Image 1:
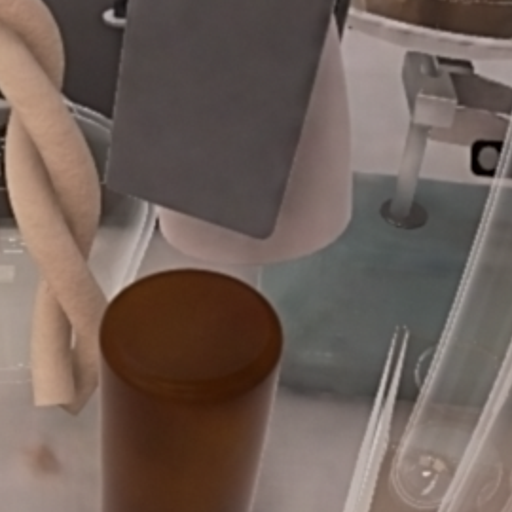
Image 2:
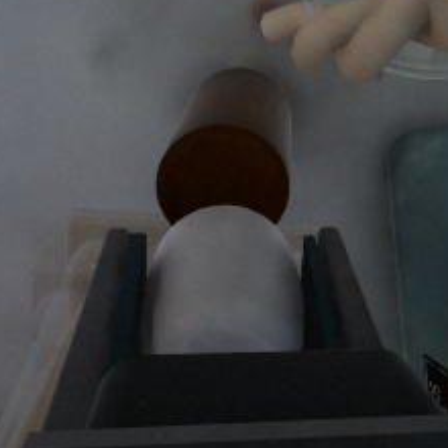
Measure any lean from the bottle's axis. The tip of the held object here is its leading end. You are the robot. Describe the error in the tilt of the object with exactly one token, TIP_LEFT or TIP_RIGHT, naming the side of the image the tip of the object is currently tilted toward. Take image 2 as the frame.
TIP_LEFT
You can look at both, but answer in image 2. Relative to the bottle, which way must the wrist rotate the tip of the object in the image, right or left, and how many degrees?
Right, 3 degrees
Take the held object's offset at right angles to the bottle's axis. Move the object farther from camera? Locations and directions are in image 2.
No
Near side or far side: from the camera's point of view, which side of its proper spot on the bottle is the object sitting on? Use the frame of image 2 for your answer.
Far side
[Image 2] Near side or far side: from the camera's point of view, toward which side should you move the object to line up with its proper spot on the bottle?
Near side
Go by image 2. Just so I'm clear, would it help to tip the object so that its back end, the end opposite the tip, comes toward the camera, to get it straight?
No
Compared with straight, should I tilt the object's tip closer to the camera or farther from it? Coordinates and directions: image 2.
Closer to the camera.
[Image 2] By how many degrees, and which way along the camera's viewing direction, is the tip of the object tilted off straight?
10° away from the camera
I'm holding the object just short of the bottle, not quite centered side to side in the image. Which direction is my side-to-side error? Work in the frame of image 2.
Rightward.
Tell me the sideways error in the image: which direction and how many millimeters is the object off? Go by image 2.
Right, 3 mm
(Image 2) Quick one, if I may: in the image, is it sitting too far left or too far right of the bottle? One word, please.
right
